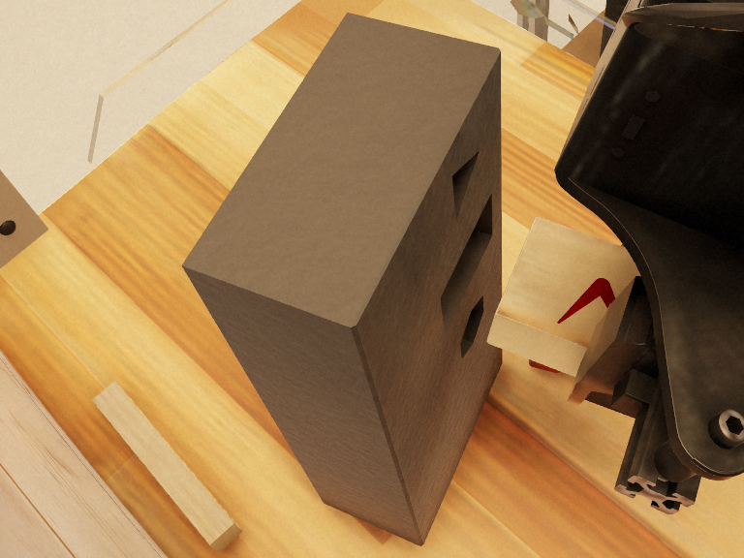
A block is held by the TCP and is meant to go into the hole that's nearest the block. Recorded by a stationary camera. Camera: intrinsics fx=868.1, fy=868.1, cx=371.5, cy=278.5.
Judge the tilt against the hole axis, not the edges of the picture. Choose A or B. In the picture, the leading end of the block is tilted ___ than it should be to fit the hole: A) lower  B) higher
B

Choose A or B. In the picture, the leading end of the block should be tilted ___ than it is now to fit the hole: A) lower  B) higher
A

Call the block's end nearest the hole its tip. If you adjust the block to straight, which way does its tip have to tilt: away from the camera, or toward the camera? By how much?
Away from the camera, 7 degrees

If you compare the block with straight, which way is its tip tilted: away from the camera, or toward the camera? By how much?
Toward the camera, 7 degrees
